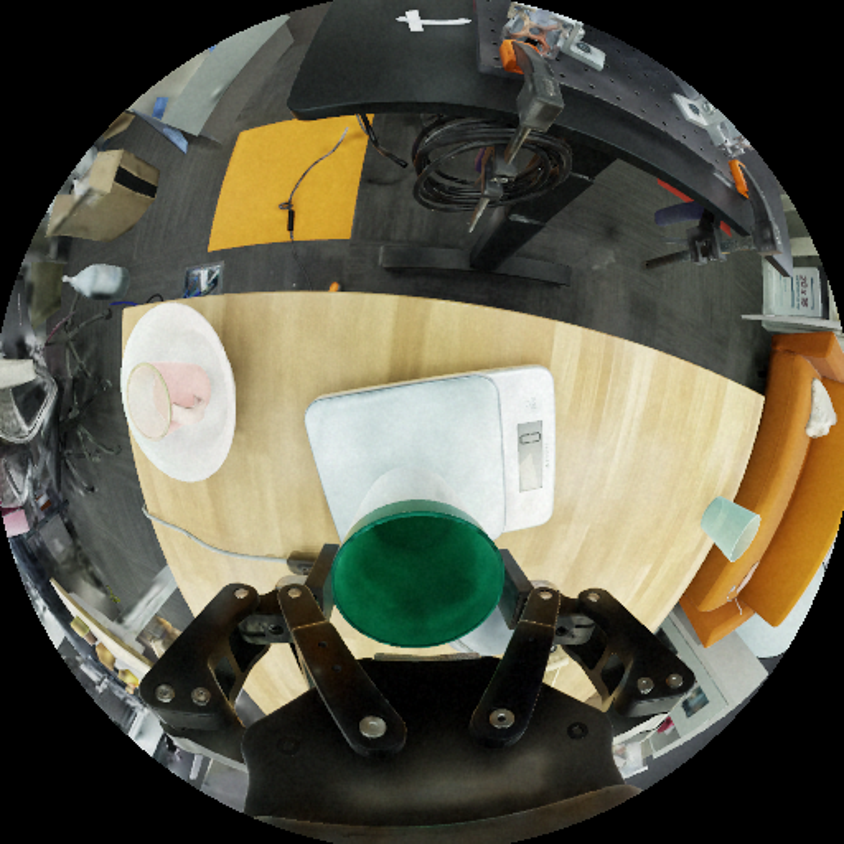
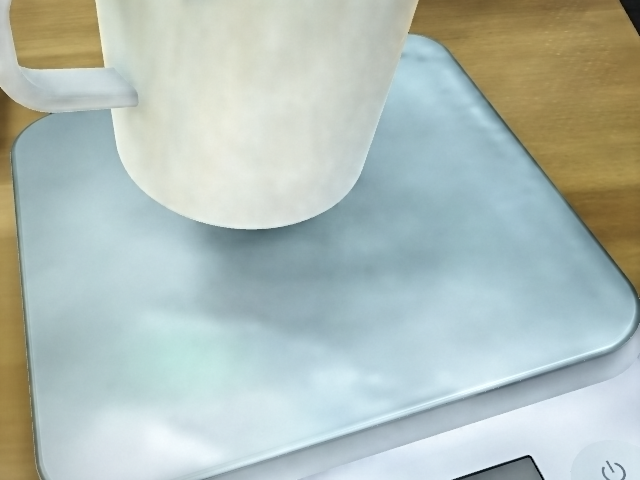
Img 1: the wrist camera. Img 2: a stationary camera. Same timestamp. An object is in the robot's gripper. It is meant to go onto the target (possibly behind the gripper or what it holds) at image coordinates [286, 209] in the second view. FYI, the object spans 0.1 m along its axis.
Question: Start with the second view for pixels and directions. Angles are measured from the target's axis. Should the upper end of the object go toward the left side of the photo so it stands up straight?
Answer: Yes
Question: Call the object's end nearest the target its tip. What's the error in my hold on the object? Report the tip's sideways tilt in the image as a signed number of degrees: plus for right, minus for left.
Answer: -11°
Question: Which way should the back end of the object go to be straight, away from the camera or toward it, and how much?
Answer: Away from the camera, 4 degrees.
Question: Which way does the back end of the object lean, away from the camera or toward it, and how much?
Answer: Toward the camera, 4 degrees.
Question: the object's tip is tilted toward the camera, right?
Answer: no
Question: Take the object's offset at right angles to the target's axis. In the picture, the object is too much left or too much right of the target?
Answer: Too much left
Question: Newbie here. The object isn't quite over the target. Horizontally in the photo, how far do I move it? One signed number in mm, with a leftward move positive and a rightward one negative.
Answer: -9.1 mm
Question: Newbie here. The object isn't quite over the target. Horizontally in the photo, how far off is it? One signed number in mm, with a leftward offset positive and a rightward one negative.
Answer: +9.1 mm
